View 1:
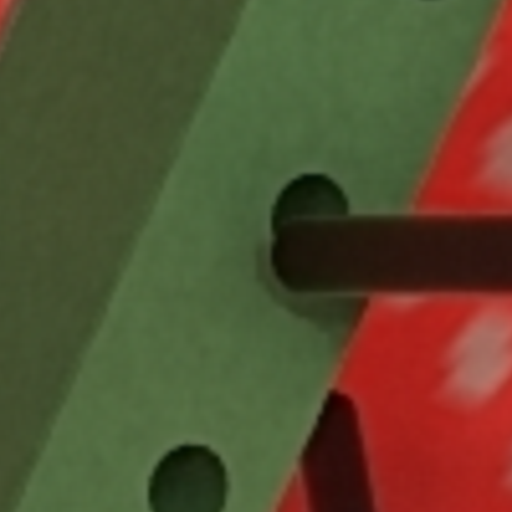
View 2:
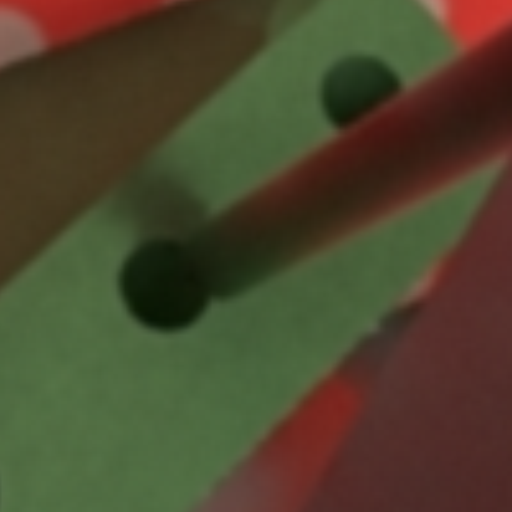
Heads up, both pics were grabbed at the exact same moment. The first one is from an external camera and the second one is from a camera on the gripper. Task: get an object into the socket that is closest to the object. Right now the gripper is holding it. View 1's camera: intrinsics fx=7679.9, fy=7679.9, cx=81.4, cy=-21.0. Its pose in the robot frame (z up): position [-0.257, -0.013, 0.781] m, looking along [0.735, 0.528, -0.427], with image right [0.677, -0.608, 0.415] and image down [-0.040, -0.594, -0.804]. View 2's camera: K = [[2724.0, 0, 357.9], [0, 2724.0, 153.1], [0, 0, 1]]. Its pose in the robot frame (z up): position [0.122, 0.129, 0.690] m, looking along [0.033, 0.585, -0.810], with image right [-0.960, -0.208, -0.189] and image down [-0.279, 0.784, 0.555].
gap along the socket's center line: 3 mm
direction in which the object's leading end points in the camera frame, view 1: [-0.53, 0.03, 0.85]
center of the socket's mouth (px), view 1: [310, 219]
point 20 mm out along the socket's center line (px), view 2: [260, 209]
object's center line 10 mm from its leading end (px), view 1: [386, 254]
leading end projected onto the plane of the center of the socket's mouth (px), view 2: [206, 270]
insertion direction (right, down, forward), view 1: [-0.51, -0.08, 0.86]
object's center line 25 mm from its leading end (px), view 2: [325, 198]

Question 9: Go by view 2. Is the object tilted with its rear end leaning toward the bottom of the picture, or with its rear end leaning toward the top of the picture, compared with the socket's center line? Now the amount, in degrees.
6 deg down

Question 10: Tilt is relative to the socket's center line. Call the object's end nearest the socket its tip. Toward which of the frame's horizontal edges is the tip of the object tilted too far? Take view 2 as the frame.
Toward the top edge
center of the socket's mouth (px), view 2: [165, 285]
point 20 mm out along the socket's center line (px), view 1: [472, 252]
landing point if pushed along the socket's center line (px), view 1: [280, 250]

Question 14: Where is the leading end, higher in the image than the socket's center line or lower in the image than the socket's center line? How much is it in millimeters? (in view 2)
1 mm higher

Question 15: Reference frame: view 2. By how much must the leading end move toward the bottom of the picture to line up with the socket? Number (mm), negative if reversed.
1
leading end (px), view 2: [219, 260]
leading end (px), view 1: [302, 255]

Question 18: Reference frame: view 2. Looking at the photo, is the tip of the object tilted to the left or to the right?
To the right.

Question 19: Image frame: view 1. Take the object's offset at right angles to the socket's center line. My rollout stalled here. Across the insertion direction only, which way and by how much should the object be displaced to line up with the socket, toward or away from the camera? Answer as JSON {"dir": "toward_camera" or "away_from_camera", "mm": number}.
{"dir": "away_from_camera", "mm": 2}

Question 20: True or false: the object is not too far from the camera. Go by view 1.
True

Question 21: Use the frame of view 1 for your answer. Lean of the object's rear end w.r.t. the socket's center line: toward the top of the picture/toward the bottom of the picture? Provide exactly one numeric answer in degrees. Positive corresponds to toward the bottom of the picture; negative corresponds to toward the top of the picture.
-7

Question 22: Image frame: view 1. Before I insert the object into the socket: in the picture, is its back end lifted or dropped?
Lifted
